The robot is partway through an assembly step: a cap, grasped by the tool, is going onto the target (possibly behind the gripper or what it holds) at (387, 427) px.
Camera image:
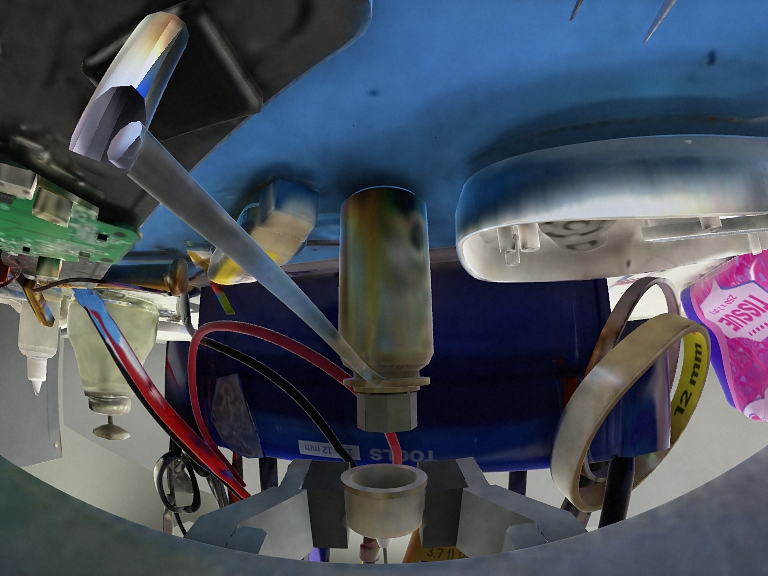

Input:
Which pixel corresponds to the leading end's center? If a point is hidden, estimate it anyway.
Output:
(384, 476)

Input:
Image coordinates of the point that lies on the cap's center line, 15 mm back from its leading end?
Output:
(384, 531)

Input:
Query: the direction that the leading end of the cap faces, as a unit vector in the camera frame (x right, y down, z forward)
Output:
[0.00, -0.98, 0.19]

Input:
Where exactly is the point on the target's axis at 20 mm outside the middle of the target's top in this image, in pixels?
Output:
(388, 505)

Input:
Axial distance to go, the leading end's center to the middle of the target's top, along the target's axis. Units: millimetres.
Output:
11.3 mm

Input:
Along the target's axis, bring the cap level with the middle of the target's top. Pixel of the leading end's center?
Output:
(383, 429)

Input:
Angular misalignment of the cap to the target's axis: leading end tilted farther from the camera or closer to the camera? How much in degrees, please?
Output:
2° closer
